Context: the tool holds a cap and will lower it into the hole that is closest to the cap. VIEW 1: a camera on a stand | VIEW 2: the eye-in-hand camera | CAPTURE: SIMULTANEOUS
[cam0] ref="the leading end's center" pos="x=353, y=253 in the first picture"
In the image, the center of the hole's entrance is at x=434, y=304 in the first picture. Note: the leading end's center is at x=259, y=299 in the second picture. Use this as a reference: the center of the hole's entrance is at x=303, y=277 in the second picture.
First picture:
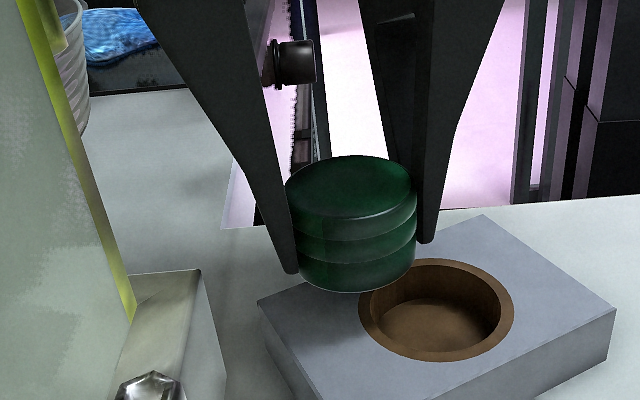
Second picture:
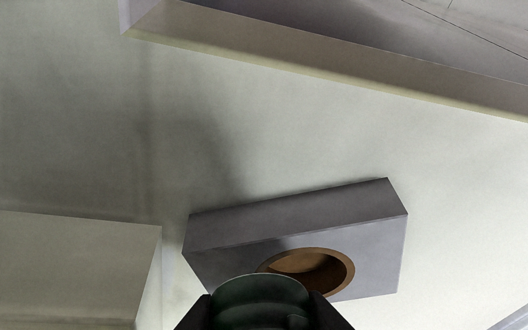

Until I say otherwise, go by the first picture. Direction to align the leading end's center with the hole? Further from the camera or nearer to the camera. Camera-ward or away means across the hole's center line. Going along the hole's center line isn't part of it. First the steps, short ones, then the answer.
The first picture: leading end at x=353, y=253, hole at x=434, y=304
The second picture: leading end at x=259, y=299, hole at x=303, y=277
Let g be the gap along the axis, d the offset away from the first picture's camera, and s the offset to the right in the first picture
s ≈ -21.7 mm
In the first picture it looks 13.2 mm out along the axis: 0.75 g + 0.66 d + 0.05 s = 13.2
In the second picture it looks 5.0 mm out along the axis: 0.87 g - 0.43 d + 0.23 s = 5.0
Solving: g = 14.2 mm, d = 5.5 mm
Final answer: Nearer
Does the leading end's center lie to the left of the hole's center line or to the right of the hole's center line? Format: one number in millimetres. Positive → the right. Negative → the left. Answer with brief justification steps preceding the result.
Leading end at x=353, y=253, hole at x=434, y=304
Gap along the axis ≈ 14.3 mm
Pushed straight in, it lands at x=356, y=293
Its miss has a component of 77.1 px to the left
Scale that way ≈ 3.55 px/mm
Offset = 77.1 / 3.55 = 21.7 mm
Final answer: -21.7
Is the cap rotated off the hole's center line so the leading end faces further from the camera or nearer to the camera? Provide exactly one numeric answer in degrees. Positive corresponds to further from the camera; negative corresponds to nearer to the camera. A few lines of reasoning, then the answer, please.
Leading end at x=353, y=253
20 mm back along its center line: x=348, y=191
If it were straight, that would be at x=348, y=192
The difference has a component of 0.4 px further from the camera
At about 2.0 px/mm, that's 0.4 / 2.0 = 0.2 mm
Its tail end leans asin(0.2 / 20) = 1° that way, so its leading end points nearer to the camera
Final answer: -1
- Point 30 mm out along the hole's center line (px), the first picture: x=434, y=214
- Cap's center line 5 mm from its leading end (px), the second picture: x=260, y=313
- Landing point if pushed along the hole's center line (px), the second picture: x=258, y=263
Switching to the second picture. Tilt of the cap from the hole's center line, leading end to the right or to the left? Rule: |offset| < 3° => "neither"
neither
